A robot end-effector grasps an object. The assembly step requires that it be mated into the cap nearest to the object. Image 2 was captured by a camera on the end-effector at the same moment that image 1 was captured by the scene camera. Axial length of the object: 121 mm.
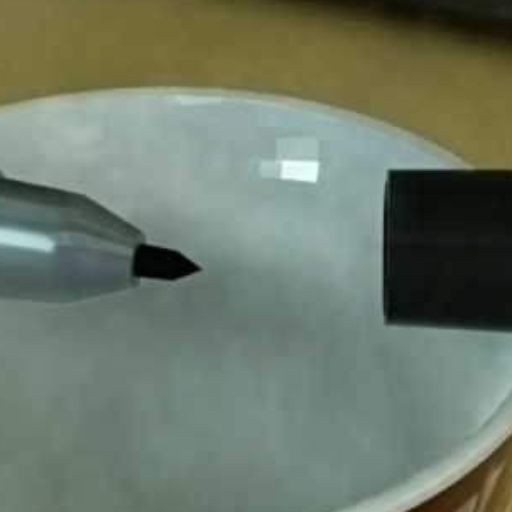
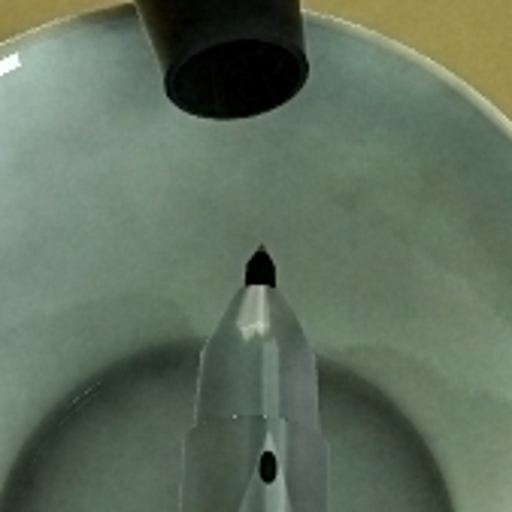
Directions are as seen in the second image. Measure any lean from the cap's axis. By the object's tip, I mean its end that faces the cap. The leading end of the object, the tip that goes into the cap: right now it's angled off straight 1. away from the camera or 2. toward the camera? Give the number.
1
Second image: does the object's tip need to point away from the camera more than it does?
no
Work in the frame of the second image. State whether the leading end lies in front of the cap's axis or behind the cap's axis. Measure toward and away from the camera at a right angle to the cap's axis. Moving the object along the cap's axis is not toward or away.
behind
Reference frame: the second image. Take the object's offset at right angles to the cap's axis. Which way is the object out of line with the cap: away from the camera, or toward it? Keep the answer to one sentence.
It is out of line away from the camera.
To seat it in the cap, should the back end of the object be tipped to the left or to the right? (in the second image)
right
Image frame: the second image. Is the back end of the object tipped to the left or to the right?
left
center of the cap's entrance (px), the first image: (386, 248)
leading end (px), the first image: (202, 269)
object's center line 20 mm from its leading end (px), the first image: (21, 242)
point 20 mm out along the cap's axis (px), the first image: (189, 248)
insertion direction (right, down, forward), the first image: [0.98, 0.02, -0.18]
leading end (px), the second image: (261, 242)
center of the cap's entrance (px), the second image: (237, 79)
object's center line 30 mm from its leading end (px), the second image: (254, 500)
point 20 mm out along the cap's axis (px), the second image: (264, 241)
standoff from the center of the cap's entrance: 18.7 mm
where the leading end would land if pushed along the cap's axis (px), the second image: (236, 93)
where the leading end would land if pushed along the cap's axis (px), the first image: (385, 270)
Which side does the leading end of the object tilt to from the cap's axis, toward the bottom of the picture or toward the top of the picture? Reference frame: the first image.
down
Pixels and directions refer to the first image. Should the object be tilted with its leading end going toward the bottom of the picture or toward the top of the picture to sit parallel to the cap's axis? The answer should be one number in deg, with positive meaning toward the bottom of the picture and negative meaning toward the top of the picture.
-8
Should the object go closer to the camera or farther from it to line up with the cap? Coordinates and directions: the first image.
Closer
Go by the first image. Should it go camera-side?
Yes.
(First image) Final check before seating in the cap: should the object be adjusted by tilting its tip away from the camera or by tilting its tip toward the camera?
It should be adjusted by tilting its tip 6° away from the camera.
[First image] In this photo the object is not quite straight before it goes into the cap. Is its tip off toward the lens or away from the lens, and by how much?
Toward the lens, 6°
